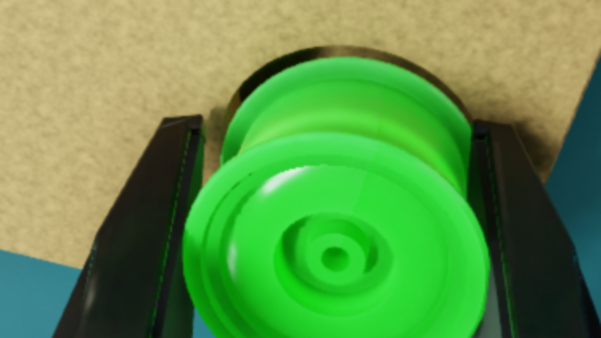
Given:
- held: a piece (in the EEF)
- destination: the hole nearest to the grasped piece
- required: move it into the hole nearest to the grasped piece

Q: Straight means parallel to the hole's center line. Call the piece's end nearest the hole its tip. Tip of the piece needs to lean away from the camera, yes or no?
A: No
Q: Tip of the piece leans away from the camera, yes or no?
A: Yes
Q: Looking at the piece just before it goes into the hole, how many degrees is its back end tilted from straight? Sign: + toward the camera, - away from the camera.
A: +10°
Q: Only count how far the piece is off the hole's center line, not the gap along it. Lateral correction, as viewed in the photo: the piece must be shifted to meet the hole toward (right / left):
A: Left
